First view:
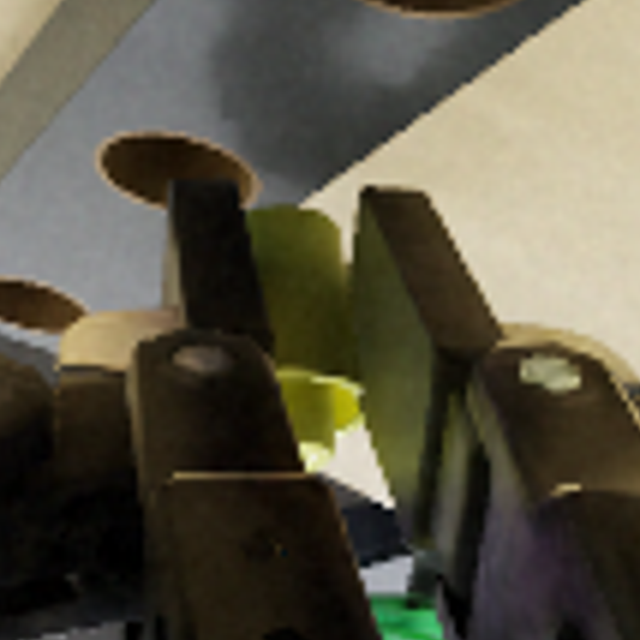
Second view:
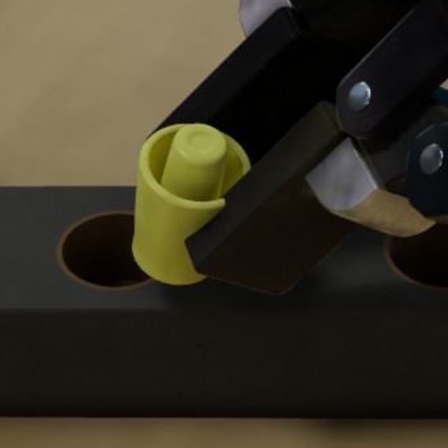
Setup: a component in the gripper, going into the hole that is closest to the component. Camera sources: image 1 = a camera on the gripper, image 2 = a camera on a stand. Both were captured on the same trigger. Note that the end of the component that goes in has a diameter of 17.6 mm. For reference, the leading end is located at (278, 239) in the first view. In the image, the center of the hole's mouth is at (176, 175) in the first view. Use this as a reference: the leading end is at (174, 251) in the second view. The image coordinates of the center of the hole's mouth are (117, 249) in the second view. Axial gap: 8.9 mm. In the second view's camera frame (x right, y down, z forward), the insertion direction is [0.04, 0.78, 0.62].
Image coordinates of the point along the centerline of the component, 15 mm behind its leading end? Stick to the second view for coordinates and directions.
(188, 194)
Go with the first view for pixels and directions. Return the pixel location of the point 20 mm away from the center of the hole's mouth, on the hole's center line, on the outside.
(143, 319)
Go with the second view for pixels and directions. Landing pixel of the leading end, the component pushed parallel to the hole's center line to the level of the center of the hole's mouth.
(176, 290)
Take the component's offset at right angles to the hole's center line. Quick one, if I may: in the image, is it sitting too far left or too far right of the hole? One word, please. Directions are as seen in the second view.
right
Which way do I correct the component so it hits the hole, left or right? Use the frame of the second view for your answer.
left
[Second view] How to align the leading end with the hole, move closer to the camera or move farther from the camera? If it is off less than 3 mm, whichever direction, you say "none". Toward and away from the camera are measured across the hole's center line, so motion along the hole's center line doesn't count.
Farther
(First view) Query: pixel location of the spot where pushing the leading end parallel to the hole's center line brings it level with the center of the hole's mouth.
(290, 174)
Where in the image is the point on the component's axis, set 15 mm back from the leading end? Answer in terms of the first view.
(286, 352)
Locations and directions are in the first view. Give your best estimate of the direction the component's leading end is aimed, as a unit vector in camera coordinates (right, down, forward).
[0.03, -0.82, 0.57]
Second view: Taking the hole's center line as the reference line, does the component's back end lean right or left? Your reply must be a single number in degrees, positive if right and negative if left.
10
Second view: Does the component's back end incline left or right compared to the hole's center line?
Right
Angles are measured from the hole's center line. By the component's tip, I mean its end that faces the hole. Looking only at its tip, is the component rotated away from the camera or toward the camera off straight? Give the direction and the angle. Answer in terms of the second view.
Away from the camera, 10°
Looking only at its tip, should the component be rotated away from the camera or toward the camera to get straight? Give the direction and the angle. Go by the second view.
Toward the camera, 10°
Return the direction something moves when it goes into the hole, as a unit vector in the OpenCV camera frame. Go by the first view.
[0.24, -0.86, 0.46]
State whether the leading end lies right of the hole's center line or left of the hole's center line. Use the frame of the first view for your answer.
Right
